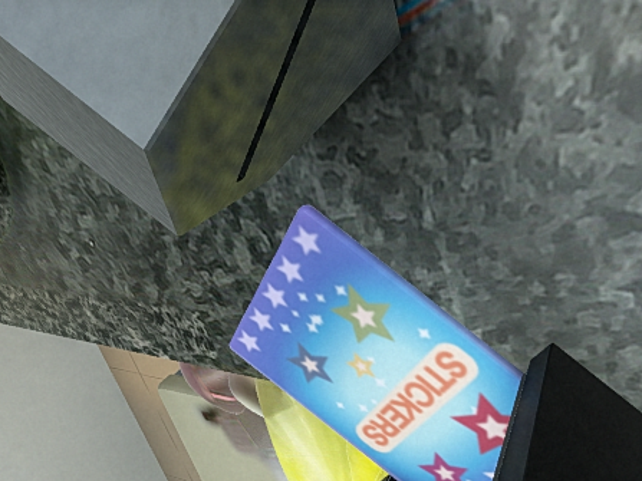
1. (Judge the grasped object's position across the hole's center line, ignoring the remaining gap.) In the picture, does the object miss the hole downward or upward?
It misses downward in the picture.
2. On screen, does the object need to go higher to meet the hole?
Yes
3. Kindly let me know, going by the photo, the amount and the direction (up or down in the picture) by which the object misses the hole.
Down, 34 mm
